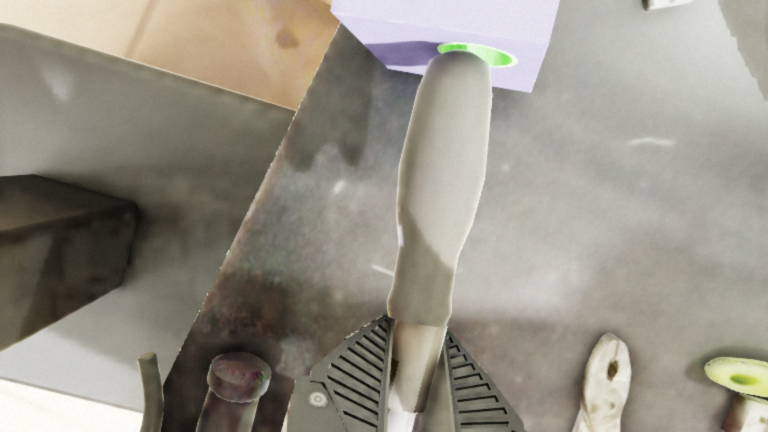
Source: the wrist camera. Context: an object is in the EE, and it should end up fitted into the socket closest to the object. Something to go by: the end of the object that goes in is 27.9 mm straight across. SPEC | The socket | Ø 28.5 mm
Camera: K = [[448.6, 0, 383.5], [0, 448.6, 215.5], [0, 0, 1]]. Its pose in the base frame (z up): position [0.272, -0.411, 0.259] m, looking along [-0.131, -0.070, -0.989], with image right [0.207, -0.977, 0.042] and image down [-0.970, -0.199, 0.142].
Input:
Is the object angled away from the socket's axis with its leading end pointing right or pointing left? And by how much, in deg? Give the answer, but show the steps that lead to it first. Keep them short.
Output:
Leading end at (462, 57)
50 mm back along its center line: (437, 177)
If it were straight, that would be at (434, 178)
The difference has a component of 3.0 px right
At about 2.48 px/mm, that's 3.0 / 2.48 = 1.2 mm
Its rear end leans asin(1.2 / 50) = 1° that way, so its leading end points left
Final answer: 1° left
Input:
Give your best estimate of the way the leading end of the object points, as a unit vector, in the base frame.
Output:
[0.97, -0.02, -0.22]
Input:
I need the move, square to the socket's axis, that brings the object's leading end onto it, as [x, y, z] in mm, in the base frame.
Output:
[0.0, -6.0, -1.3]
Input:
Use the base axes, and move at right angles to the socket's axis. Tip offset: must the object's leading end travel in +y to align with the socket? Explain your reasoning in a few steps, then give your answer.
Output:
Move right ≈ 5.6 mm, along [0.00, -0.98, 0.18]
Move away from the camera ≈ 2.4 mm, along [0.00, -0.18, -0.98]
y: 5.6 × -0.98 + 2.4 × -0.18 = -5.9 mm
Final answer: No
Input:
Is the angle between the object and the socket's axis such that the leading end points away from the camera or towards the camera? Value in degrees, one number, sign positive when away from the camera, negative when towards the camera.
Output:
13
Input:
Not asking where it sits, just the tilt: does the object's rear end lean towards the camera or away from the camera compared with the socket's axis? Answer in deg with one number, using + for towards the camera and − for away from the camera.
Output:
13
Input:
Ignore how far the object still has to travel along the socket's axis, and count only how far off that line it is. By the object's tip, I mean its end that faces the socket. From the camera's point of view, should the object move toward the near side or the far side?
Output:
Toward the far side.
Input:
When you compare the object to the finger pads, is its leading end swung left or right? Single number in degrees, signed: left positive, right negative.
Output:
3
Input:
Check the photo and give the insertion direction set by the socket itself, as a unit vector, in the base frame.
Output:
[1.00, 0.00, 0.00]
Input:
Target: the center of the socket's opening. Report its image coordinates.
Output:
(476, 55)
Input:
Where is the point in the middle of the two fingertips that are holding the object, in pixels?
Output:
(407, 350)
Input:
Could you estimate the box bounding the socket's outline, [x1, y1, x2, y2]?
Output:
[442, 44, 512, 65]
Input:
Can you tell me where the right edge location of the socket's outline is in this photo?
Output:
(512, 62)
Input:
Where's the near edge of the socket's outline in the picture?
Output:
(479, 46)
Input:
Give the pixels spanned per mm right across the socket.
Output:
2.5
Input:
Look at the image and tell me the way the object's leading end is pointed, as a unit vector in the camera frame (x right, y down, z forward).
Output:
[0.21, -0.97, 0.10]
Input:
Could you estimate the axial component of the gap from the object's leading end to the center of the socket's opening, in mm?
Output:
2.2
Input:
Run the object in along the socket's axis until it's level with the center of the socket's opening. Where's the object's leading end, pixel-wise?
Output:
(463, 51)
